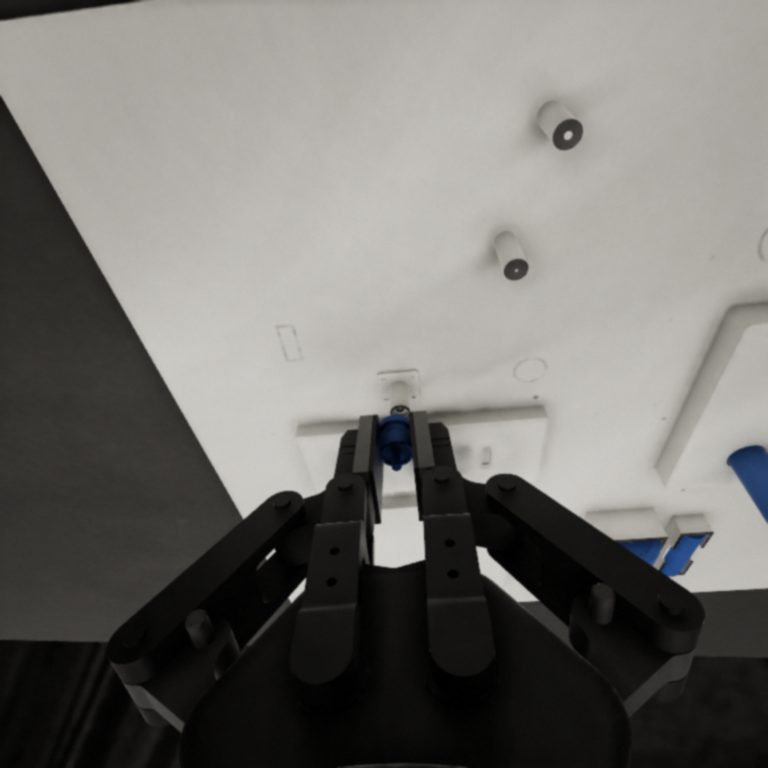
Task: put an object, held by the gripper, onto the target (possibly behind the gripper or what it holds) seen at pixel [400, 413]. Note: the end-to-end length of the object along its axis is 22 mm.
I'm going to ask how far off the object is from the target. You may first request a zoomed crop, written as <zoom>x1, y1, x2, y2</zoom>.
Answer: <zoom>350, 340, 490, 480</zoom>
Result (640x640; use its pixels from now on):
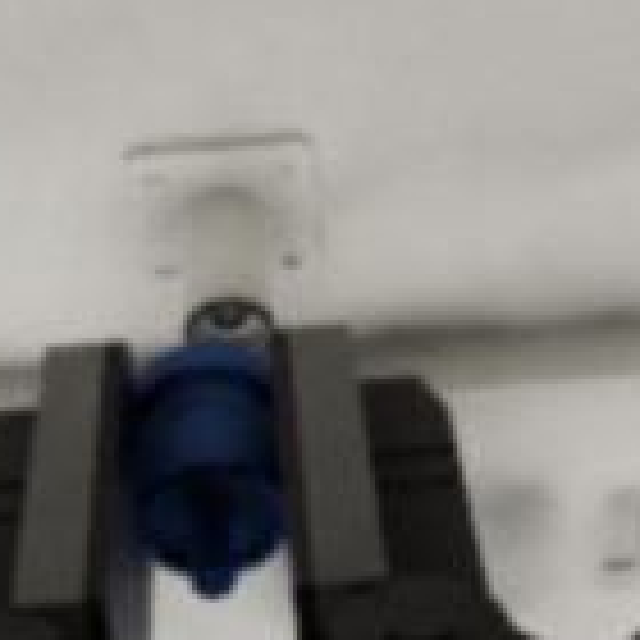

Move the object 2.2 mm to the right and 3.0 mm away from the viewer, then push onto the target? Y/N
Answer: No. Swing the object's rear end 9 degrees away from the viewer, pivoting on its leading end. Then make that move, and slide it straight on.
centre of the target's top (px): (229, 334)
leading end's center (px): (207, 403)
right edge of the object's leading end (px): (291, 399)
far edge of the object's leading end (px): (210, 465)
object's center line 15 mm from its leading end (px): (212, 522)
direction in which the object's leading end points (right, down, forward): [-0.01, -0.57, 0.82]
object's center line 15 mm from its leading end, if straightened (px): (213, 542)
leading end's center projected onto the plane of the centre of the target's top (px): (204, 312)
